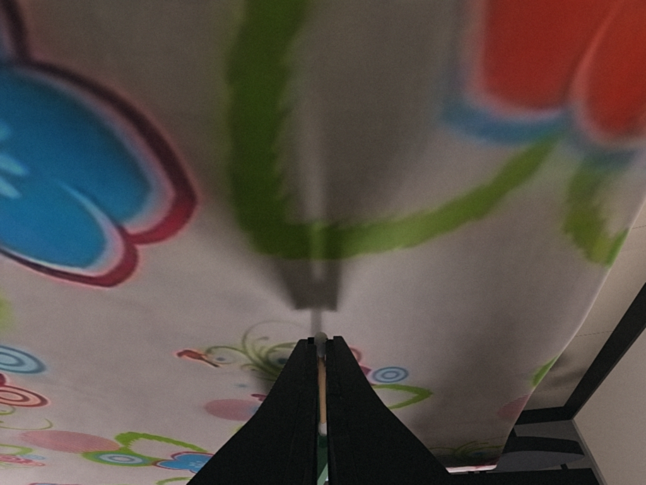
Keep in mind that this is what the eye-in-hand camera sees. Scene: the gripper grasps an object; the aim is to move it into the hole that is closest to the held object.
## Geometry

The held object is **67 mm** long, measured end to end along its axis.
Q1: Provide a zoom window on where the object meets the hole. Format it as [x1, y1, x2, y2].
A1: [280, 385, 380, 485]
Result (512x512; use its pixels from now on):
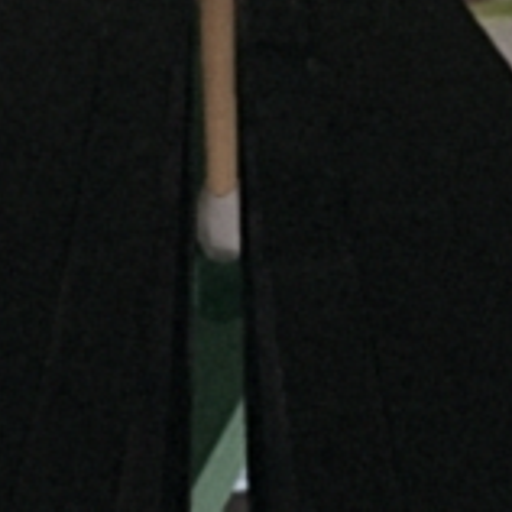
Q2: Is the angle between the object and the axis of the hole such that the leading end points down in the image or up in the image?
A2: down
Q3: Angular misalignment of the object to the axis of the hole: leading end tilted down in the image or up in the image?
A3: down
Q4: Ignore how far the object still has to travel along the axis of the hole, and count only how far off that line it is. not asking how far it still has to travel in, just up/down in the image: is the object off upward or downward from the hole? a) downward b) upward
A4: b
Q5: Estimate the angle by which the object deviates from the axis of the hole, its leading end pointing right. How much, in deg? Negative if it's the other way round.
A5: 1
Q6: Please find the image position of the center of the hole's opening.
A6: (222,284)
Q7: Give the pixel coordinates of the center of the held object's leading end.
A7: (223,247)
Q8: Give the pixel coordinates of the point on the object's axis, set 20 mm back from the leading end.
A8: (220,131)
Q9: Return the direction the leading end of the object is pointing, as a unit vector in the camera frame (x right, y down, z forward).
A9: [0.01, 0.79, 0.62]
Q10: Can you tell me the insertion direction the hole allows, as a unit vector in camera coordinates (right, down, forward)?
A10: [-0.01, 0.70, 0.71]
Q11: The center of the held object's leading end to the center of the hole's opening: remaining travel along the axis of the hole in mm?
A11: Can't tell exactly from nearly end-on: roughly 0 to 9 mm. A look from the side would settle it.
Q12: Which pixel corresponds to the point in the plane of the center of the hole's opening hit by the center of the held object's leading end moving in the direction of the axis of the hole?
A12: (223,249)
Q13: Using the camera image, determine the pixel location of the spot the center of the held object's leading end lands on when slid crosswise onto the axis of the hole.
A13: (222,282)
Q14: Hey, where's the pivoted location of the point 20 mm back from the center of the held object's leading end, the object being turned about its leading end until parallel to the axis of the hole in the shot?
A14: (225,169)
